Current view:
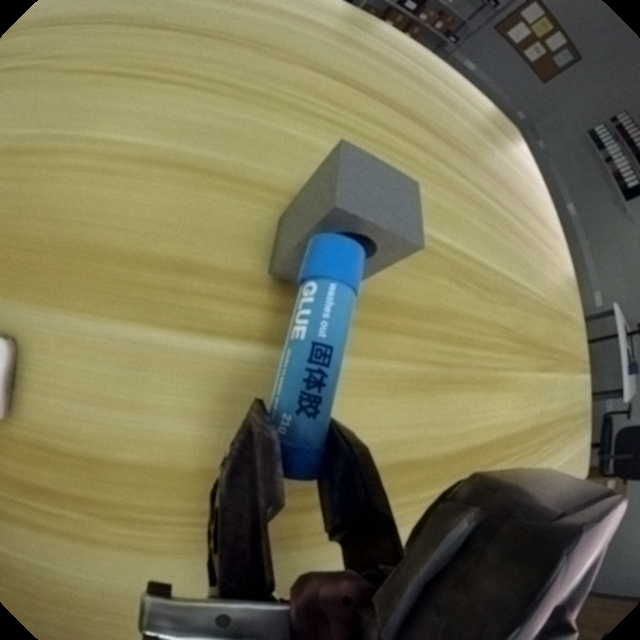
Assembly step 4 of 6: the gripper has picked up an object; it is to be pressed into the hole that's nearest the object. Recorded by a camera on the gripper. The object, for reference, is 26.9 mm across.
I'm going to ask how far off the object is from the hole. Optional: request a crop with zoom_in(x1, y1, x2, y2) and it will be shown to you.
zoom_in(120, 70, 510, 460)
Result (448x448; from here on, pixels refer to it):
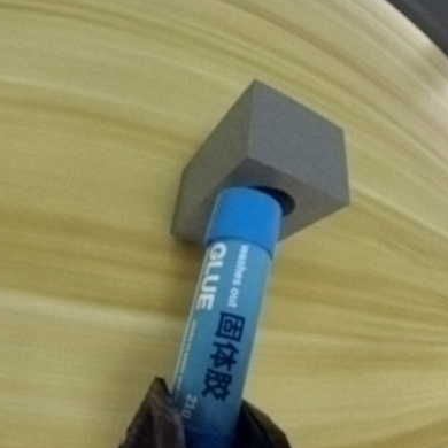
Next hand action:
Swing the object's rear end 7° to the right, pivoting on its leading end. Shift the object 6.1 mm to the right and 14.2 mm further from the camera. Then push it straight in.
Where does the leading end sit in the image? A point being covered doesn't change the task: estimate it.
(249, 206)
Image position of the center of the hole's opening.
(264, 203)
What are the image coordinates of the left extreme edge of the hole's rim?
(232, 201)
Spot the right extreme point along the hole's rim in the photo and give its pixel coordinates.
(295, 206)
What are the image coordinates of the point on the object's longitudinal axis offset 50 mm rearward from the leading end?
(220, 328)
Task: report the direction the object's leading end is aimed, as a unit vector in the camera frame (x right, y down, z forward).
[0.22, -0.93, 0.29]
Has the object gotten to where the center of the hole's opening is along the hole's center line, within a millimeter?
No
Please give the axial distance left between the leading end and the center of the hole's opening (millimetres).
10.6 mm
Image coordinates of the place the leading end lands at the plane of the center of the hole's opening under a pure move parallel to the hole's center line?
(251, 185)
